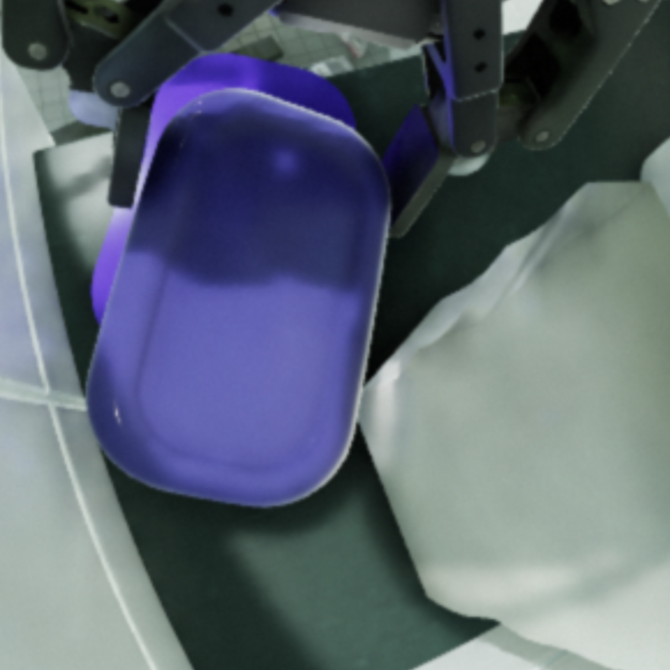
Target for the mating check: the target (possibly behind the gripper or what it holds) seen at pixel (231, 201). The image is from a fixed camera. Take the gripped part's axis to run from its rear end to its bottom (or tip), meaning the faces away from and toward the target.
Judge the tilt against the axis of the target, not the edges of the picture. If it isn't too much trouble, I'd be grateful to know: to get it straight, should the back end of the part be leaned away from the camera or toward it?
Away
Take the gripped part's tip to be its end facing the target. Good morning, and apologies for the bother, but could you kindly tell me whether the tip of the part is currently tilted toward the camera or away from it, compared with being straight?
Away
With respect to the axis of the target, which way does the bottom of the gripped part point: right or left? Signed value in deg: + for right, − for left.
-13
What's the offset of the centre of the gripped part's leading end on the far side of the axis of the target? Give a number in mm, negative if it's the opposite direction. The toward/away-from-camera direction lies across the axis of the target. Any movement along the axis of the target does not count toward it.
-33
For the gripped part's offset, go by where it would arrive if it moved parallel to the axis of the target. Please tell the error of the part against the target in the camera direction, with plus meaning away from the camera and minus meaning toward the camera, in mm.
-33 mm
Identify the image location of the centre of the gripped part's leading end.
[251, 292]
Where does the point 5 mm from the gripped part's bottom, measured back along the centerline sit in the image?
[256, 290]
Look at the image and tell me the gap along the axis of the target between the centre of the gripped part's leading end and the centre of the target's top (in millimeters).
17
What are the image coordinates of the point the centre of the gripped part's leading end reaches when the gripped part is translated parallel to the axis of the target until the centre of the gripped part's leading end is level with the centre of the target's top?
[249, 305]
